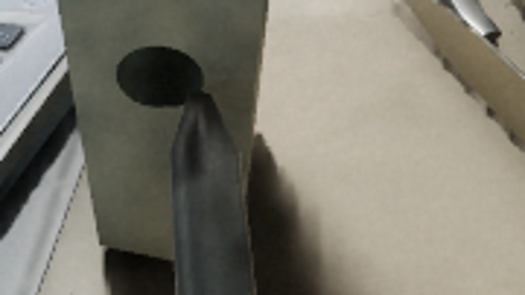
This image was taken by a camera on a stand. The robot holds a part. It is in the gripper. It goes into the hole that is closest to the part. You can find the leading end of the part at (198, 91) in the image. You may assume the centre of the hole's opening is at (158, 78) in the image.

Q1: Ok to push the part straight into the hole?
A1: Not yet. Swing the part's tail end 14 degrees left and 15 degrees towards the camera, pivoting on its leading end. Move the part 5.0 mm left. Then push it straight in.
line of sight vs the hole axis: 43 degrees
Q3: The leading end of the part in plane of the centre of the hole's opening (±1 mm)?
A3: yes
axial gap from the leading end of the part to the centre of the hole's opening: 0.9 mm
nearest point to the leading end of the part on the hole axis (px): (157, 83)
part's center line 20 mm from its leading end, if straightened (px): (171, 216)
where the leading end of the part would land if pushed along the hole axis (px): (199, 86)
